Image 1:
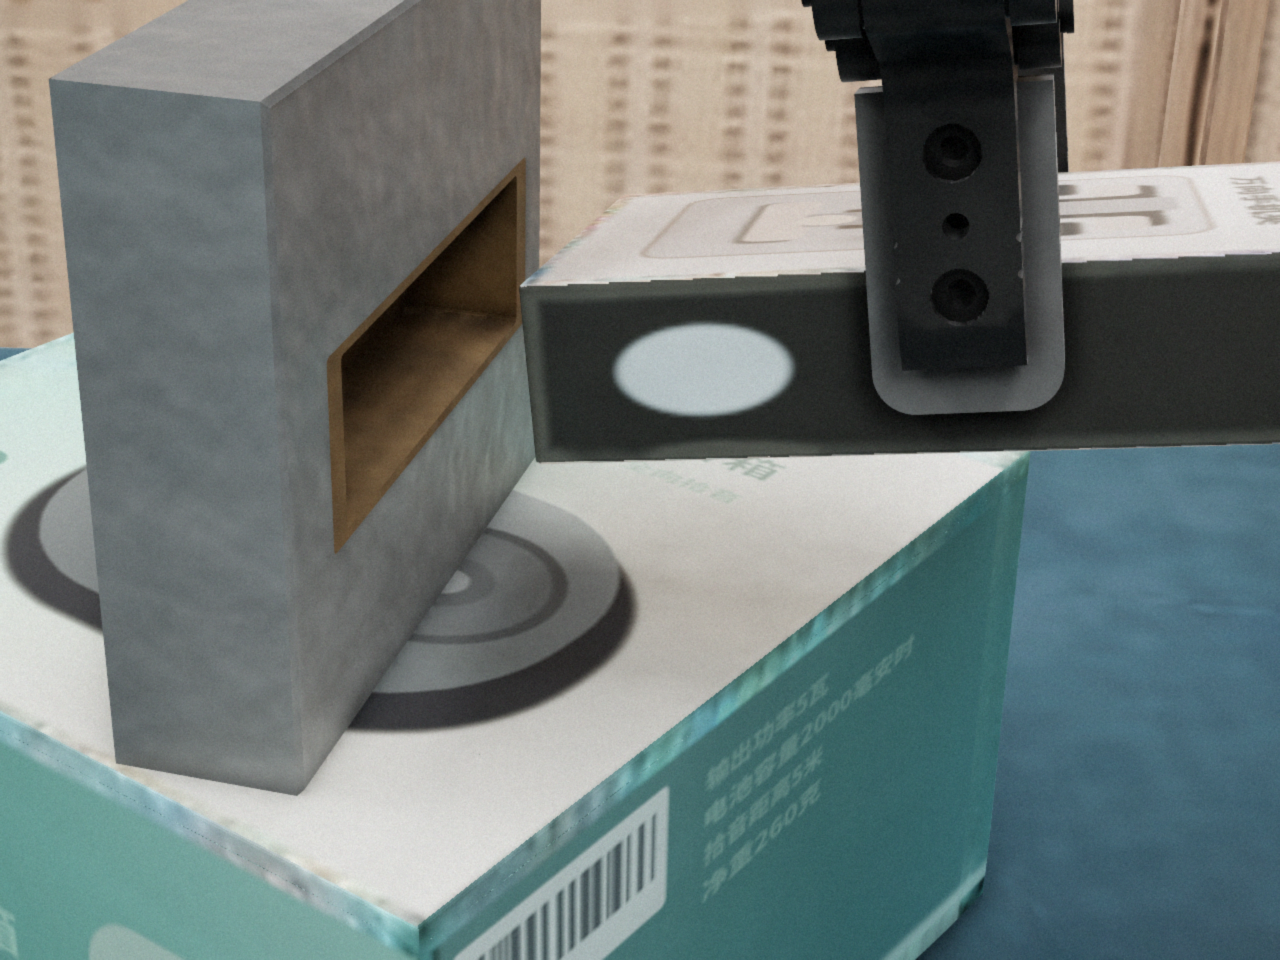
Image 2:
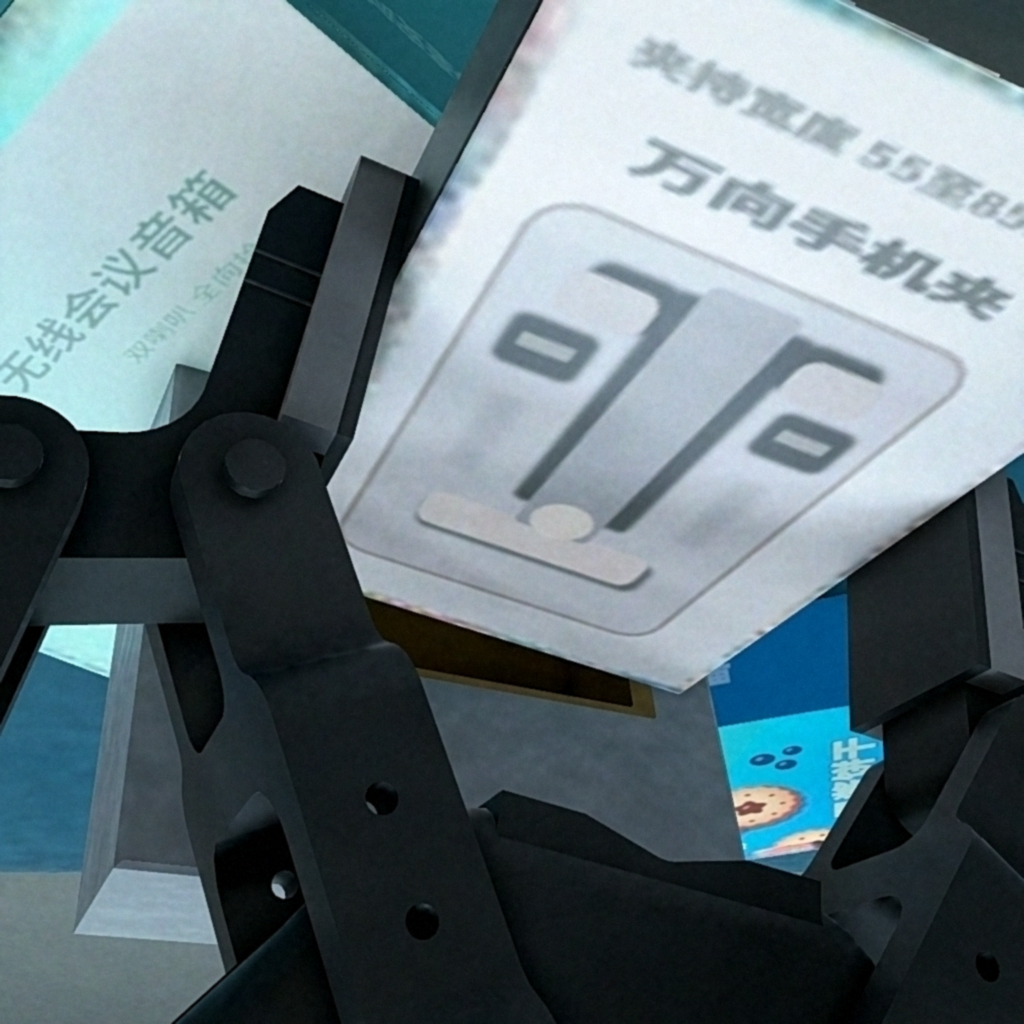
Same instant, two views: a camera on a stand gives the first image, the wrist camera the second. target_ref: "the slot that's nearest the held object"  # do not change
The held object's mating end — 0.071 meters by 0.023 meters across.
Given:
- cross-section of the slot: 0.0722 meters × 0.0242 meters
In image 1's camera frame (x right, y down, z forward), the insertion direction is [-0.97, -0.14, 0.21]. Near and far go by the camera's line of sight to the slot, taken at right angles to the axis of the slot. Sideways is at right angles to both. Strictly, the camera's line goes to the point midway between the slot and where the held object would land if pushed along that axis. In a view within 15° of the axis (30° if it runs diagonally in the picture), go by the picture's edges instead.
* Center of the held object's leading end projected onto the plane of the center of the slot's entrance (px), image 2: x=431, y=632
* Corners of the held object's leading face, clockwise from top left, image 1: x=516, y=284, x=621, y=194, x=633, y=341, x=534, y=466
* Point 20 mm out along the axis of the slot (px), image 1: x=576, y=354
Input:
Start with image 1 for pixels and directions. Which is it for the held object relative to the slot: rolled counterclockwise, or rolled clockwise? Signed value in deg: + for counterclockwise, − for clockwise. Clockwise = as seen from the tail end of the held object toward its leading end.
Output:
-10
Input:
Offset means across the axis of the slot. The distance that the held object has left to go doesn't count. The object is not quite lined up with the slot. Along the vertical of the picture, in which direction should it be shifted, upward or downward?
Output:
Downward
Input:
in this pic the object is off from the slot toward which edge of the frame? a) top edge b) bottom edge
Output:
a
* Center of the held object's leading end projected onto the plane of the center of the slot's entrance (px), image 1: x=445, y=299
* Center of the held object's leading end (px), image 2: x=484, y=567
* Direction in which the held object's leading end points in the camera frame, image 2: [-0.37, 0.48, 0.80]
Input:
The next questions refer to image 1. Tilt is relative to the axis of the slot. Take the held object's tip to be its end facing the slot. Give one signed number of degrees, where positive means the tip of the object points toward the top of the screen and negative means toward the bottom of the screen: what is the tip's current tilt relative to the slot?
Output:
-10
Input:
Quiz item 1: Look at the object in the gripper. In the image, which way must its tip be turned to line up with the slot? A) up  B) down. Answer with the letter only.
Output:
A
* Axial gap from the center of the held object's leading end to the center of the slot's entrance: 20.1 mm
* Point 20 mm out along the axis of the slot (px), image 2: x=496, y=546
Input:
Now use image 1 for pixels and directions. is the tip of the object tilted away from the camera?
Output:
no
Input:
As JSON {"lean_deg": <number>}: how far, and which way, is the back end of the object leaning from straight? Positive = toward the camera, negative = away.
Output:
{"lean_deg": -2}
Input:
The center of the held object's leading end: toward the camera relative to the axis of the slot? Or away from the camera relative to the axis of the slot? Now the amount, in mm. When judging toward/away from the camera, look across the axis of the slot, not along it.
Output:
Away, 0.5 mm
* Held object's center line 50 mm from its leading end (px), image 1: x=946, y=299
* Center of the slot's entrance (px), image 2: x=444, y=611
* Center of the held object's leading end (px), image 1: x=582, y=316
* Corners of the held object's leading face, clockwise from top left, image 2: x=283, y=435, x=687, y=572, x=680, y=696, x=244, y=561
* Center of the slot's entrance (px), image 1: x=439, y=337
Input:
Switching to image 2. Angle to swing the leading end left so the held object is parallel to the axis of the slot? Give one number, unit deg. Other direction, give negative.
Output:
0
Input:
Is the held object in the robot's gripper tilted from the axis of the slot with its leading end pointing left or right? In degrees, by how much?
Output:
0°
